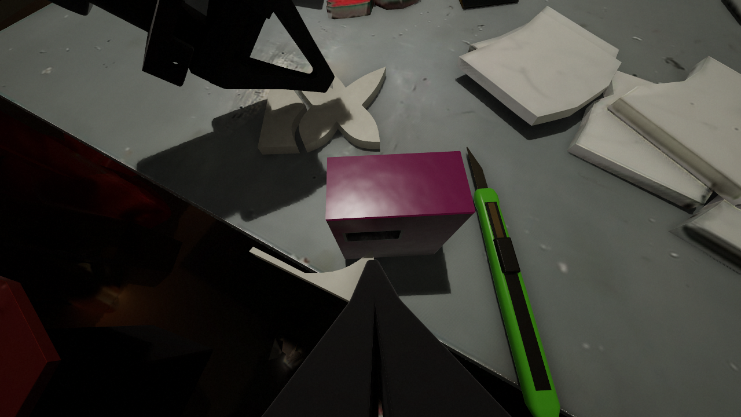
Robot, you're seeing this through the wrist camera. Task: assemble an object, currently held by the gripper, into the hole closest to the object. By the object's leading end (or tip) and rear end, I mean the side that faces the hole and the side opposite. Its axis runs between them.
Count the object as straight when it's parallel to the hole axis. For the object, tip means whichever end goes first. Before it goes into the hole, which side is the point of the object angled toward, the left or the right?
It's angled toward the right.

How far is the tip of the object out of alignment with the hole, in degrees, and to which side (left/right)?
27 degrees, right

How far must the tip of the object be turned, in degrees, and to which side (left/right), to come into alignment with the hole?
27 degrees, left

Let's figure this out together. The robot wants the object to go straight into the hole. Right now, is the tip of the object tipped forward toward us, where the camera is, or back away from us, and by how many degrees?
Back away from us, 6 degrees.

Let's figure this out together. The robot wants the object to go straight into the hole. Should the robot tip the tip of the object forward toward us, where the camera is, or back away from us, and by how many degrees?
Forward toward us, 6 degrees.

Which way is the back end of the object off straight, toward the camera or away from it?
Toward the camera, by 6°.

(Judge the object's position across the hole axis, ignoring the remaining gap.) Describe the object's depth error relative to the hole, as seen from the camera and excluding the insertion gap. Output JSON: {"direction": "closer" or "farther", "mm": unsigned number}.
{"direction": "farther", "mm": 9.1}

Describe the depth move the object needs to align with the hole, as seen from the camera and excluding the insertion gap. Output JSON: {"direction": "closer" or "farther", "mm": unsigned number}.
{"direction": "closer", "mm": 9.1}

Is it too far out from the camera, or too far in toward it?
Too far out from the camera, 9.1 mm.
